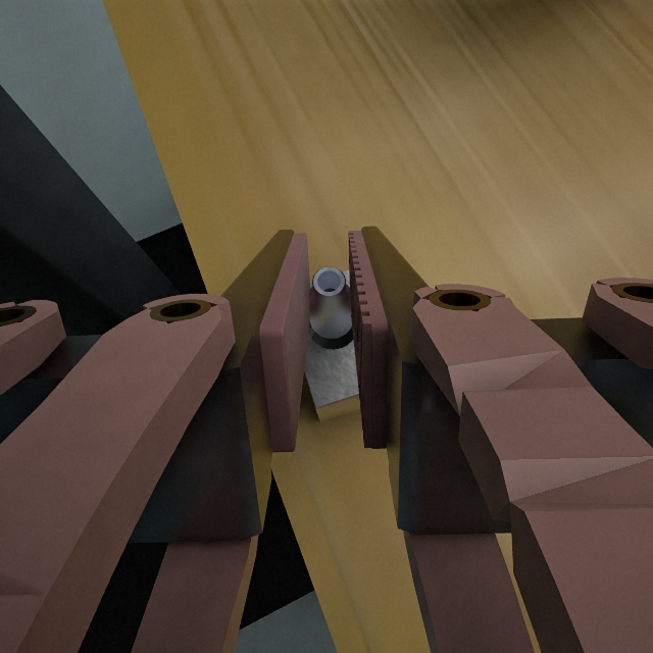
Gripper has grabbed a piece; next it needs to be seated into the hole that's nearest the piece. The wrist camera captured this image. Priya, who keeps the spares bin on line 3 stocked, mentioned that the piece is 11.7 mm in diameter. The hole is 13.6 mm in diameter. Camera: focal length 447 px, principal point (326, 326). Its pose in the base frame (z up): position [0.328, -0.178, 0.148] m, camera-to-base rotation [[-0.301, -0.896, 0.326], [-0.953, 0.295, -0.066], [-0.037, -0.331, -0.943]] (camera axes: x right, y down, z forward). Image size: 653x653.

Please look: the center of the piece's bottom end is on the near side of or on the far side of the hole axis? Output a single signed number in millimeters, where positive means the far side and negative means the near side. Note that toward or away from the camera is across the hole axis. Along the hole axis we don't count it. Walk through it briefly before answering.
Bottom at (331, 318), hole at (332, 325)
Gap along the axis ≈ 1.1 mm
Pushed straight in, it lands at (331, 319)
Its miss has a component of 5.8 px to the far side
Scale that way ≈ 3.47 px/mm
Offset = 5.8 / 3.47 = 1.7 mm
Answer: 1.7
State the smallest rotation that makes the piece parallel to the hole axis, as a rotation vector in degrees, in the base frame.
[0, 2, 0]
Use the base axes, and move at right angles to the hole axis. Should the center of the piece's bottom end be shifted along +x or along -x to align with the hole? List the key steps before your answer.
Move right ≈ 0.2 mm, along [-0.24, -0.97, 0.00]
Move to the far side ≈ -1.7 mm, along [0.97, -0.24, 0.00]
x: 0.2 × -0.24 + -1.7 × 0.97 = -1.7 mm
Answer: -x
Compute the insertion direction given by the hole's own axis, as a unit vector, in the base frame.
[0.00, 0.00, -1.00]
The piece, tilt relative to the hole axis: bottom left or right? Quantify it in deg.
0°
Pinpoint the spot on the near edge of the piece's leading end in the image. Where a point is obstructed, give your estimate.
(333, 339)
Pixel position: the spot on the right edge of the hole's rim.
(358, 323)
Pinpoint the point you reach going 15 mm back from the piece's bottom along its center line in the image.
(330, 297)
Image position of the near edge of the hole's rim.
(334, 349)
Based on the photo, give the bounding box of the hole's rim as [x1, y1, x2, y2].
[307, 301, 358, 349]
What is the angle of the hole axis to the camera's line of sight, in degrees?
20
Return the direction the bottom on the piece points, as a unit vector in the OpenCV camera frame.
[0.04, 0.30, 0.95]
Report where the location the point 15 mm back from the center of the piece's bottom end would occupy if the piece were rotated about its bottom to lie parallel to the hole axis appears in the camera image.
(330, 296)
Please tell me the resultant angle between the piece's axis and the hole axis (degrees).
2
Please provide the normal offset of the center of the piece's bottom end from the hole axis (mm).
1.7
